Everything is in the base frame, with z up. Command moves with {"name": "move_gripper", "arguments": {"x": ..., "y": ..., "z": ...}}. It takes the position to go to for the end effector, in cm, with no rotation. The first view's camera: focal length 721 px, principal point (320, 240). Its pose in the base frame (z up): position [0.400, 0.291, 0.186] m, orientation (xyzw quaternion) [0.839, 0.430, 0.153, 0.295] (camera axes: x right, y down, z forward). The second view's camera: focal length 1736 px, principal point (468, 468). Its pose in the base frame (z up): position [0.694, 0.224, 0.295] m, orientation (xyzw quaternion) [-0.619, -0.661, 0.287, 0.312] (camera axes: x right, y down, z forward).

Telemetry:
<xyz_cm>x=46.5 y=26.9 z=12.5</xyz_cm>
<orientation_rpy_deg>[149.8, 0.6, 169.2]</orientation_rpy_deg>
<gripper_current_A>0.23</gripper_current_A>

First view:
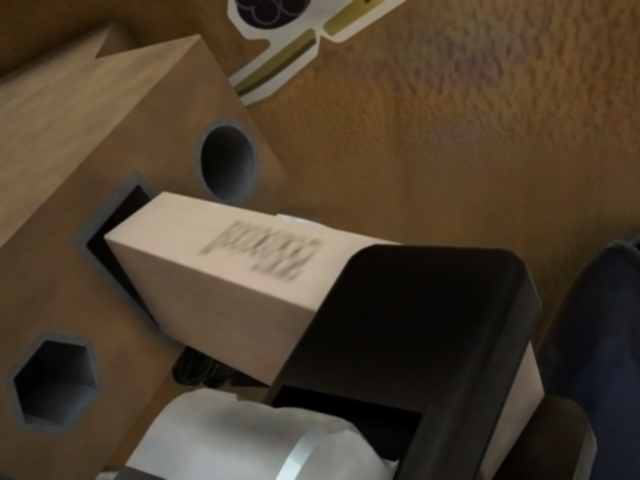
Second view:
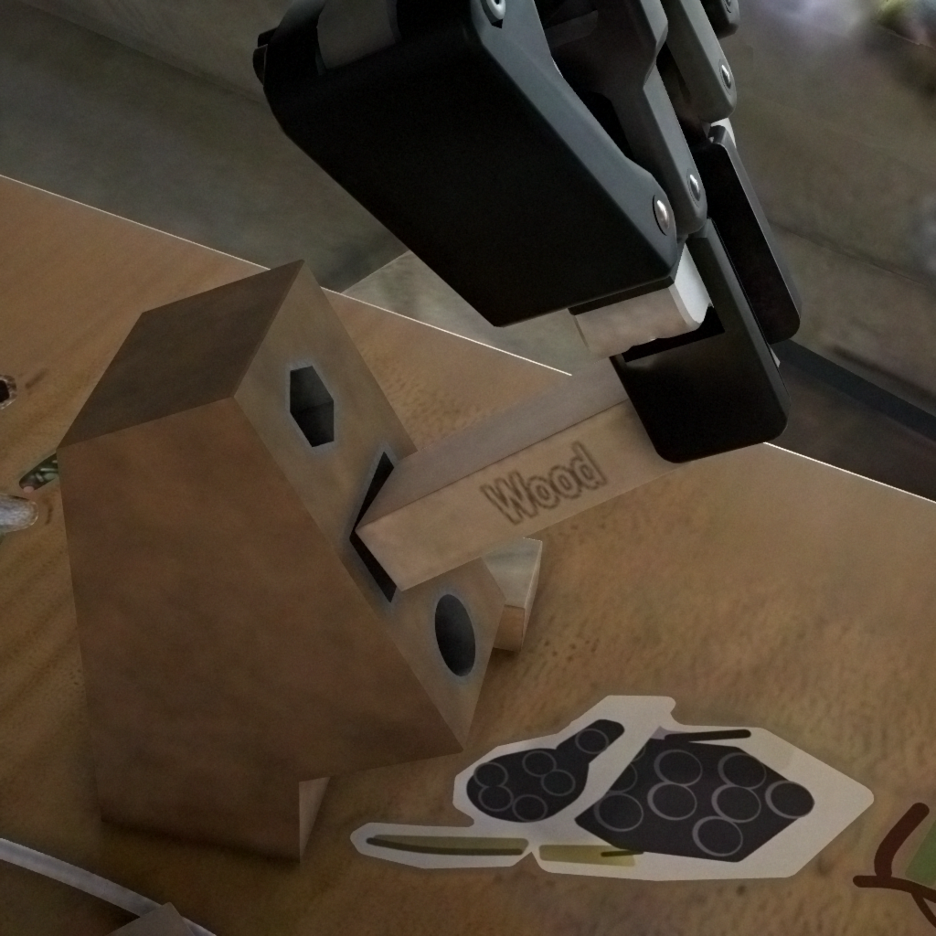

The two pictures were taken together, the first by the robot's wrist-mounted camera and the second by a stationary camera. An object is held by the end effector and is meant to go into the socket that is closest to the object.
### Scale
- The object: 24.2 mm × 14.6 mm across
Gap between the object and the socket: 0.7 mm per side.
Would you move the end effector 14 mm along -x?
{"name": "move_gripper", "arguments": {"x": 45.1, "y": 26.9, "z": 12.5}}
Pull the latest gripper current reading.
0.23 A
